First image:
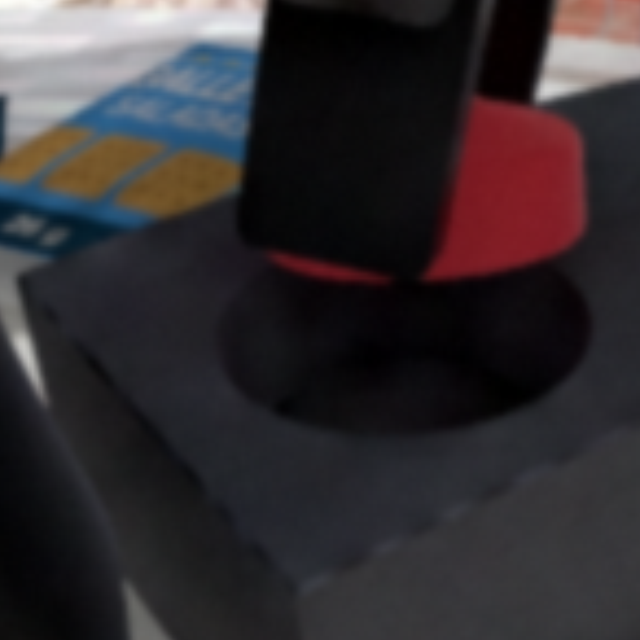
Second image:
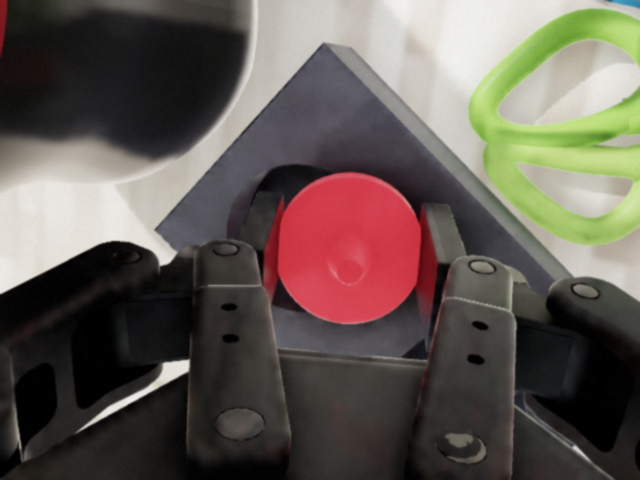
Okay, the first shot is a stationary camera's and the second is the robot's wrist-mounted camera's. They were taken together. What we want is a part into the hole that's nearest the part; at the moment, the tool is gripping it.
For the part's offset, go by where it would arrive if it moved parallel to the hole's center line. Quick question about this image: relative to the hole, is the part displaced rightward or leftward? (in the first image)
It's displaced rightward.
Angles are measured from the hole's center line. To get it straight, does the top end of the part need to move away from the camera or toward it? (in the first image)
Toward
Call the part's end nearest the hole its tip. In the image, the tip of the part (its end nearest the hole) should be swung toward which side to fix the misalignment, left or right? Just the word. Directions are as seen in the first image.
left
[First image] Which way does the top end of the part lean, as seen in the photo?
Left
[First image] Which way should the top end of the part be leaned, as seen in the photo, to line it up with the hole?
Right
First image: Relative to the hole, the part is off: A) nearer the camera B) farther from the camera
B
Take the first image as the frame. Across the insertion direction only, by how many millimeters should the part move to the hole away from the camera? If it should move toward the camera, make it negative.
-15 mm
